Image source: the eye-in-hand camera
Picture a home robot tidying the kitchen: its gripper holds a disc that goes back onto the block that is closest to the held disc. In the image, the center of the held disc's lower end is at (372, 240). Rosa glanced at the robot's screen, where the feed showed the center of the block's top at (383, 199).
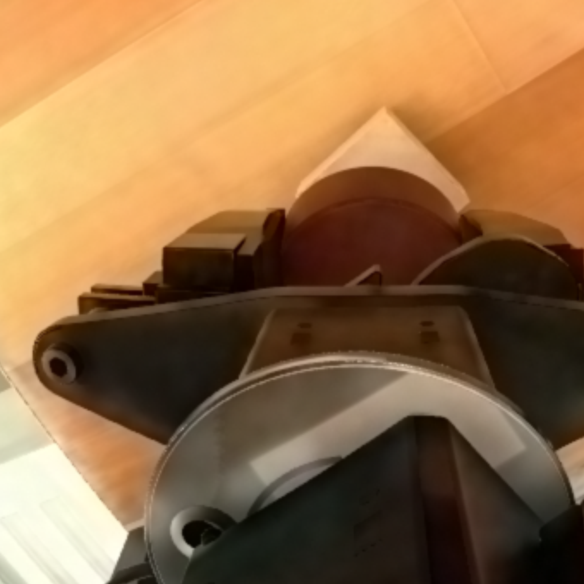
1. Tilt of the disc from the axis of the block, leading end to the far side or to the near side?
near side
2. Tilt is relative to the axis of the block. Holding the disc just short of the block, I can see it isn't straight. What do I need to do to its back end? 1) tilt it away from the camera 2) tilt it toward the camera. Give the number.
2
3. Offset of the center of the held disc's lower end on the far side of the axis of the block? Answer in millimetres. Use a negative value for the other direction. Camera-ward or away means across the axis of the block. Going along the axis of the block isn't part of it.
7
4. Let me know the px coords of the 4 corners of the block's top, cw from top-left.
(293, 196), (387, 111), (472, 201), (379, 283)
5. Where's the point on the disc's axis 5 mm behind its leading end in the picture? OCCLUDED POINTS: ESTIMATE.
(372, 253)
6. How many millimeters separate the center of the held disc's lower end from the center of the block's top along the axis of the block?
Hard to tell from nearly end-on: about 0 to 20 mm. A side view would help.
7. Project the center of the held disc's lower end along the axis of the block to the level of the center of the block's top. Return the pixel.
(372, 228)
